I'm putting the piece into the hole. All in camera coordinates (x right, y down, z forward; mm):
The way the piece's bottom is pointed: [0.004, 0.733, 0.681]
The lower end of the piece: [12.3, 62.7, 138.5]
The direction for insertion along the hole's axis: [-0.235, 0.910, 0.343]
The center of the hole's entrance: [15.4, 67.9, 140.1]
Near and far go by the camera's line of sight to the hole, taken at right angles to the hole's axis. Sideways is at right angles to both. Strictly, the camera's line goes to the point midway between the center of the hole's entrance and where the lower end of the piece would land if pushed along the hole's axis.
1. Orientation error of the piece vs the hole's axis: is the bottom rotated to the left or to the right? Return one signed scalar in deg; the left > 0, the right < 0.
-4
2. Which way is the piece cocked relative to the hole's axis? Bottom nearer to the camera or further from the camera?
Further
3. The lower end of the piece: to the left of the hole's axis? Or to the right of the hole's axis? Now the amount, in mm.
Left, 4.1 mm
